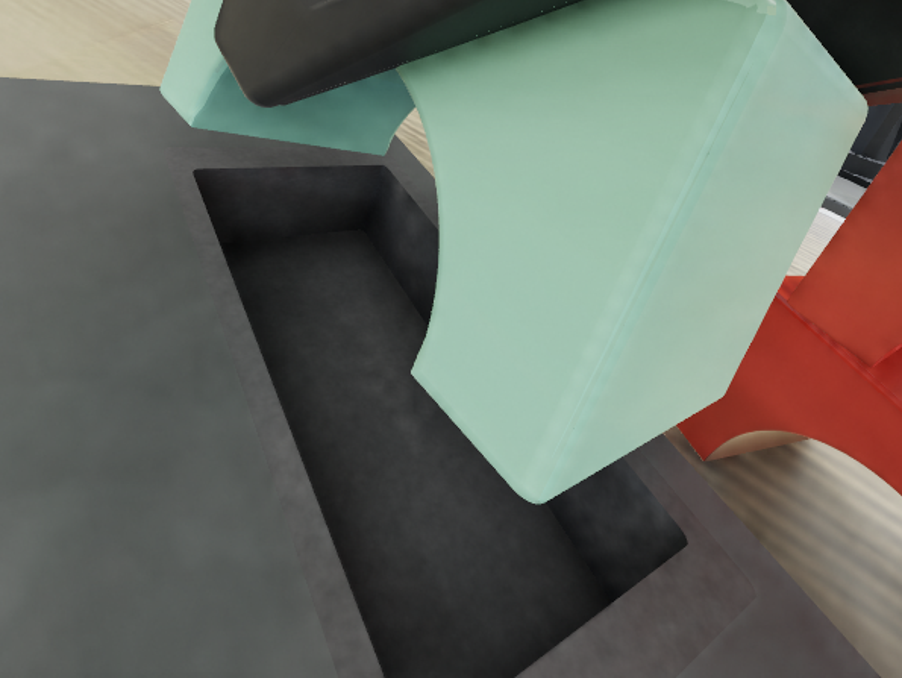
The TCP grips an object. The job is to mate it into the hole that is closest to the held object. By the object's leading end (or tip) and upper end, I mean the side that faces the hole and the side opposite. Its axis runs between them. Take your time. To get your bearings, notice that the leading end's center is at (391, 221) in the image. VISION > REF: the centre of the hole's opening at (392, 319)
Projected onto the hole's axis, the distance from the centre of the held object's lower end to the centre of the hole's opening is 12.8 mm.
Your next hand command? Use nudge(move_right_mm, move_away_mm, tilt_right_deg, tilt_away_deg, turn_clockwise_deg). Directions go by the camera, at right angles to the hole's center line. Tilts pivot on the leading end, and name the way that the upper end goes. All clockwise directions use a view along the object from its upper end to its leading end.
nudge(3.8, 1.3, -2, -13, 6)

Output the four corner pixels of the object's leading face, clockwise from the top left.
(155, 91), (347, 126), (722, 403), (531, 519)

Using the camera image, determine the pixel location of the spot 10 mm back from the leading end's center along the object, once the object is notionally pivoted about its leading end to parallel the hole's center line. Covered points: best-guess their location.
(422, 138)

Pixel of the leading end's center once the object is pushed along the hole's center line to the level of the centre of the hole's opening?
(358, 314)
